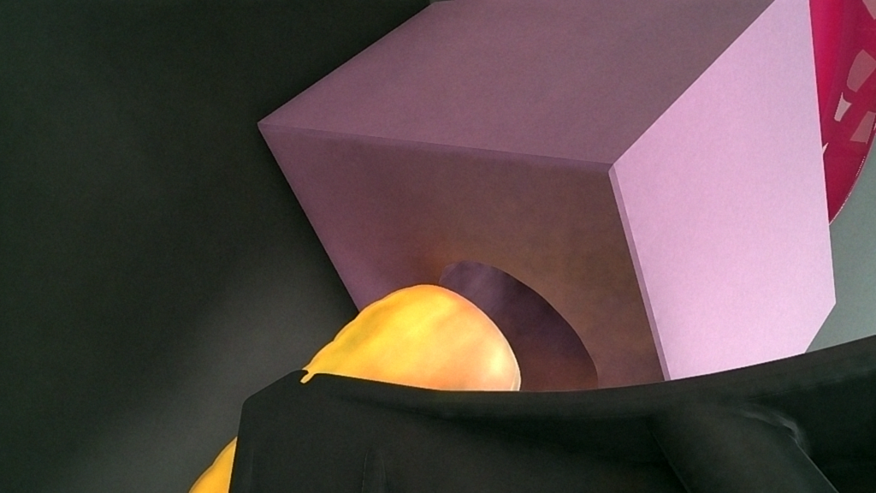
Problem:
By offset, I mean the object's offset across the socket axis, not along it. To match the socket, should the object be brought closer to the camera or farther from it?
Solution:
Farther
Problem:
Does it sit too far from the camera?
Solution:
No.
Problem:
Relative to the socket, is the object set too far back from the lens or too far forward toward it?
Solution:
Too far forward toward the lens, 2 mm.
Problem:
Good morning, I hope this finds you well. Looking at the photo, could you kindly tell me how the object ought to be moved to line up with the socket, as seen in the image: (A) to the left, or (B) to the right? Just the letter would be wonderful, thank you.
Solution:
B
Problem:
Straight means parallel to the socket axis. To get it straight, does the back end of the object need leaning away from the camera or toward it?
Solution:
Toward the camera
